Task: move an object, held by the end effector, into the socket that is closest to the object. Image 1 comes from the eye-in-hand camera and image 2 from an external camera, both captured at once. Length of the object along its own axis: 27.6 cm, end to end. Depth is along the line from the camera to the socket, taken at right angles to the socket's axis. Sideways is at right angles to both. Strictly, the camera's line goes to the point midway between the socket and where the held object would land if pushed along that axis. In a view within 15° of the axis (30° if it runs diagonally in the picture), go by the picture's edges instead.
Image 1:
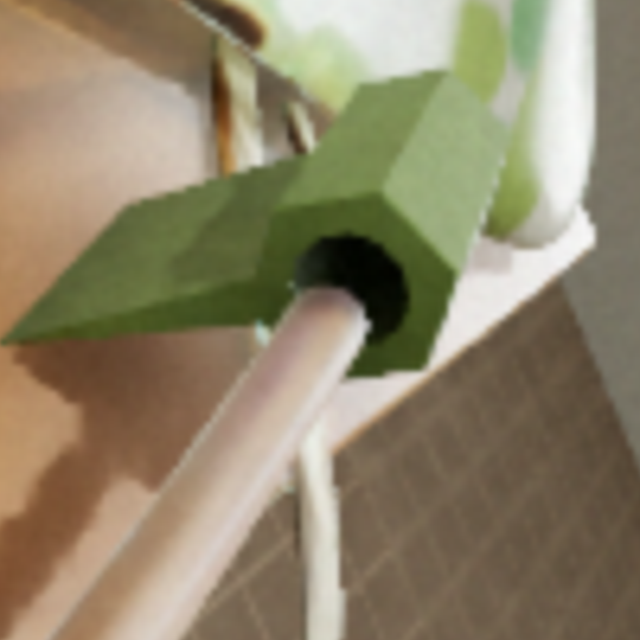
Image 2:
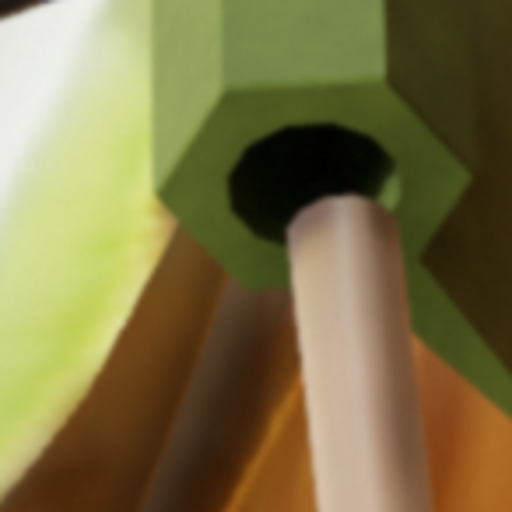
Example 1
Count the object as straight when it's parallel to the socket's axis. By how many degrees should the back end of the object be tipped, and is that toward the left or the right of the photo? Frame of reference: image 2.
3°, toward the left.

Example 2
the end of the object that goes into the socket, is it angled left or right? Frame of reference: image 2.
left

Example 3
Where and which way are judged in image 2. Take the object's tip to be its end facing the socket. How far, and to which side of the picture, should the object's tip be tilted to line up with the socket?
3° to the right

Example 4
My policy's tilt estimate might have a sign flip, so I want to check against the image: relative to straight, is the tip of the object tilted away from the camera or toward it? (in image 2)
The tip is tilted toward the camera.

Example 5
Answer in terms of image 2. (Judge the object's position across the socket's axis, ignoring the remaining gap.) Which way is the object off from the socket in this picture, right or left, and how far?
Right, 2 mm

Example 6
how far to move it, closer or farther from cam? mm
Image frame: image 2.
closer, 1 mm
